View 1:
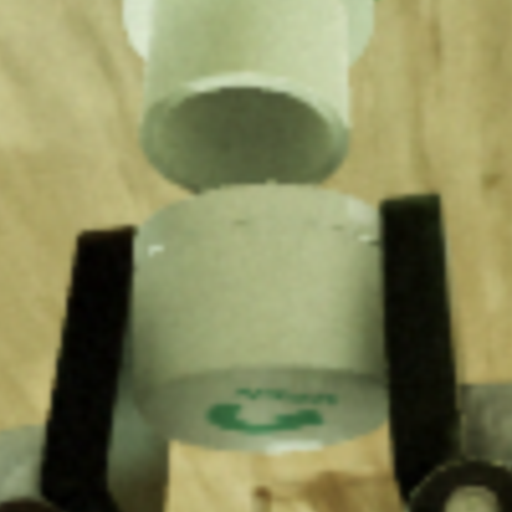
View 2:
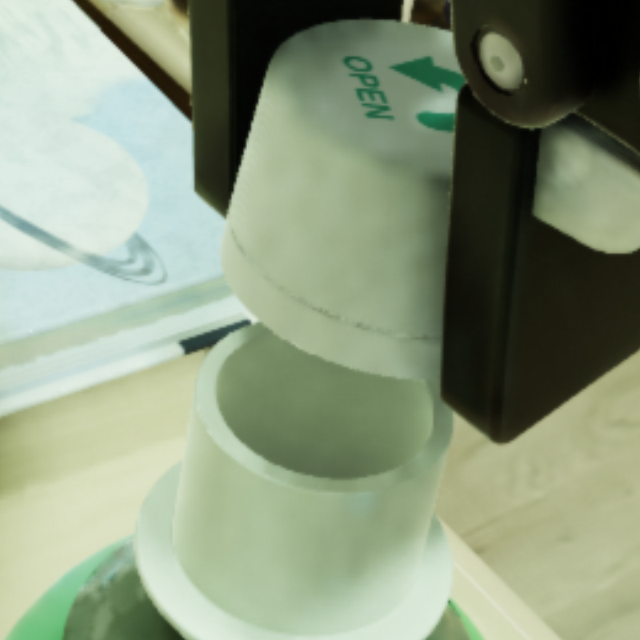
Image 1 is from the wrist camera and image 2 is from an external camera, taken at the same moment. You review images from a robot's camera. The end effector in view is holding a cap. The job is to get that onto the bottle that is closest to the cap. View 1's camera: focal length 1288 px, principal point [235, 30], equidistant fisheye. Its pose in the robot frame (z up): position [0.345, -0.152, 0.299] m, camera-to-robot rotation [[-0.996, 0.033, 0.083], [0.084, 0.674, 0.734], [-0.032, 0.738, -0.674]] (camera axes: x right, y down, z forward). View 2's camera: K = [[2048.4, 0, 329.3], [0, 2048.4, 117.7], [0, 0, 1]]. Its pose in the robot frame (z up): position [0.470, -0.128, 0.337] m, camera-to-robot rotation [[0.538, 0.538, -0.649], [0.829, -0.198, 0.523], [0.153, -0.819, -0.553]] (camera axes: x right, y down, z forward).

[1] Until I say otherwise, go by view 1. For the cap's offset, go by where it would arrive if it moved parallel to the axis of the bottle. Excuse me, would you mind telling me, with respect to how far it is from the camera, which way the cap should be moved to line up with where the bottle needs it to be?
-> Nearer the camera
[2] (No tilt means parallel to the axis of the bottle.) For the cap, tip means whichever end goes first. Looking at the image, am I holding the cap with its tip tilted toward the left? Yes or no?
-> Yes
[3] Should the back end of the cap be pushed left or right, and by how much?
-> Left, 2.7°
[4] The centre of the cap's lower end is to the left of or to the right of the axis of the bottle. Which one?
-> Right
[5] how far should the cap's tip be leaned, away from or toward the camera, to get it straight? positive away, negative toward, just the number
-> +5.7°
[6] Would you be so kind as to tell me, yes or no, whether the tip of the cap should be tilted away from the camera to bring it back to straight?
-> Yes
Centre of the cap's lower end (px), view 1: [264, 247]
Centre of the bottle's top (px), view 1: [244, 144]
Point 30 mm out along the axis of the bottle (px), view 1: [236, 369]
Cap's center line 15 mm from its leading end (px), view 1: [267, 366]
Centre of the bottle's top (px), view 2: [325, 399]
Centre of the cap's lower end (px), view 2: [378, 281]
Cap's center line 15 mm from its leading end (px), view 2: [415, 147]
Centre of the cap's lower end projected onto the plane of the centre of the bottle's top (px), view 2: [359, 370]
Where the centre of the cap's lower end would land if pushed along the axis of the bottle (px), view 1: [265, 170]
